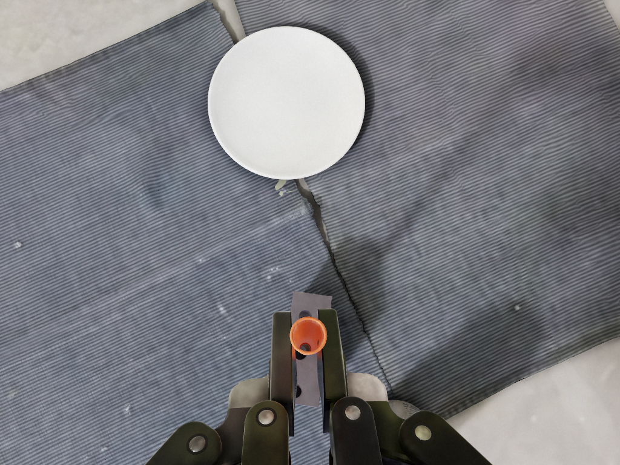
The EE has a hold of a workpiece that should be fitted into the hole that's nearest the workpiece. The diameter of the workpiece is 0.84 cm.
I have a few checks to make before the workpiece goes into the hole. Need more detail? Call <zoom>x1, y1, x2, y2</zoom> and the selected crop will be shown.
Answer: <zoom>260, 300, 360, 400</zoom>
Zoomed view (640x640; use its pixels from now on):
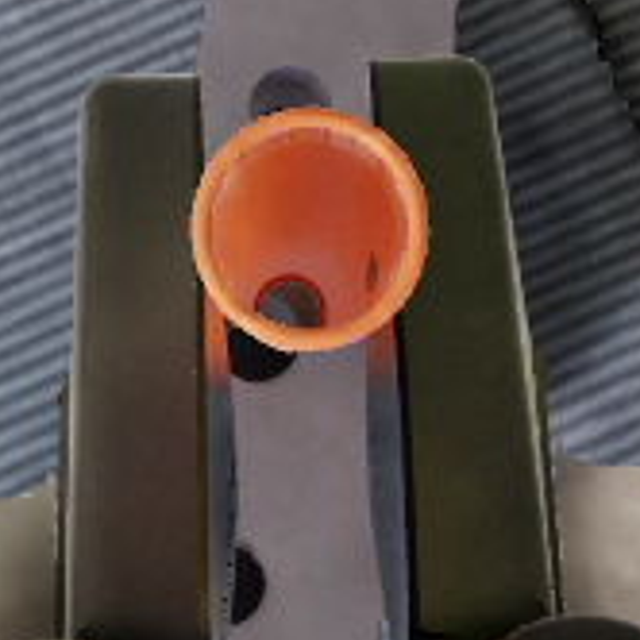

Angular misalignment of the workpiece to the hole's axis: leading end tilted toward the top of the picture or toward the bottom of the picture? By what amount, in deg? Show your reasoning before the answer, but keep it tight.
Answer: Leading end at (289, 313)
50 mm back along its center line: (291, 306)
If it were straight, that would be at (294, 250)
The difference has a component of 55.3 px toward the bottom of the picture
At about 10.61 px/mm, that's 55.3 / 10.61 = 5.2 mm
Its rear end leans asin(5.2 / 50) = 6° that way, so its leading end points toward the top of the picture
=> up, 6°

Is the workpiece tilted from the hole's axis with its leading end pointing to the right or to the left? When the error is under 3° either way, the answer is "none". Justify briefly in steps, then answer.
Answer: Leading end at (289, 313)
50 mm back along its center line: (291, 306)
If it were straight, that would be at (294, 250)
The difference has a component of 3.4 px to the left
At about 10.38 px/mm, that's 3.4 / 10.38 = 0.3 mm
Its rear end leans asin(0.3 / 50) = 0° that way
=> none

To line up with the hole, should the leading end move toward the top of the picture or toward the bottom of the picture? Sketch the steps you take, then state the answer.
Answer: Leading end at (289, 313), hole at (256, 337)
Gap along the axis ≈ 0.6 mm
Pushed straight in, it lands at (289, 313)
Its miss has a component of 24.1 px toward the top of the picture
Scale that way ≈ 9.1 px/mm
Offset = 24.1 / 9.1 = 2.6 mm
=> down
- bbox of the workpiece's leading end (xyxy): [252, 275, 326, 351]
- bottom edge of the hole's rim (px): (256, 382)
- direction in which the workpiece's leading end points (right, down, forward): [-0.01, 0.26, 0.96]
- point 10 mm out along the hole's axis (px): (256, 327)
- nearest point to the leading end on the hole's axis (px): (256, 337)
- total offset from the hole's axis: 4.5 mm
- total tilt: 6°
